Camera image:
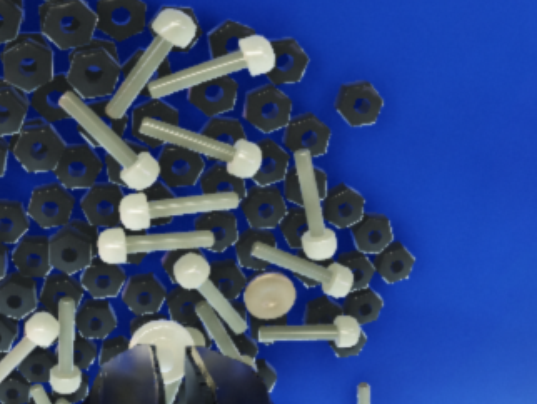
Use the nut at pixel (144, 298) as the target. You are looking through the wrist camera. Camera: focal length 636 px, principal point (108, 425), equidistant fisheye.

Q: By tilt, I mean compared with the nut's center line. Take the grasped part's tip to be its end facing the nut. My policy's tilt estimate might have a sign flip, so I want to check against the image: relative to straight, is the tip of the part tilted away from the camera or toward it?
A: The tip is tilted away from the camera.
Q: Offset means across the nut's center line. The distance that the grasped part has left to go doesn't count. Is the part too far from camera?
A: Yes
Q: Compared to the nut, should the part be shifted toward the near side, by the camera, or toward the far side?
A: Toward the near side, 3.3 mm.
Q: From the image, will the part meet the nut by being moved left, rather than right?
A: Yes
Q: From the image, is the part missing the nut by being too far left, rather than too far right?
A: No
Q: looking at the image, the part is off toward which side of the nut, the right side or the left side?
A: the right side
